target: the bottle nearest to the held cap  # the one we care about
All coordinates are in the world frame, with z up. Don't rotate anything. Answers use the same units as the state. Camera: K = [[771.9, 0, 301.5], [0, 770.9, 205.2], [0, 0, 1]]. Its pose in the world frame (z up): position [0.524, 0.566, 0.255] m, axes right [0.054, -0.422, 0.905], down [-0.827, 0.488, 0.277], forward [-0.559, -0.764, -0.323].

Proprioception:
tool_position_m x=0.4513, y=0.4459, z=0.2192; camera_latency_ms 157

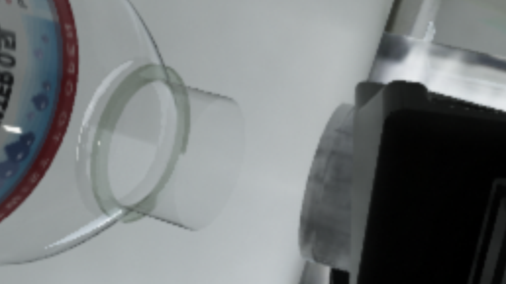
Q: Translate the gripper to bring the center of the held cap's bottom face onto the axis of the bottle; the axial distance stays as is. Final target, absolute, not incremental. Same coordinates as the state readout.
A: x=0.4523, y=0.4522, z=0.2192
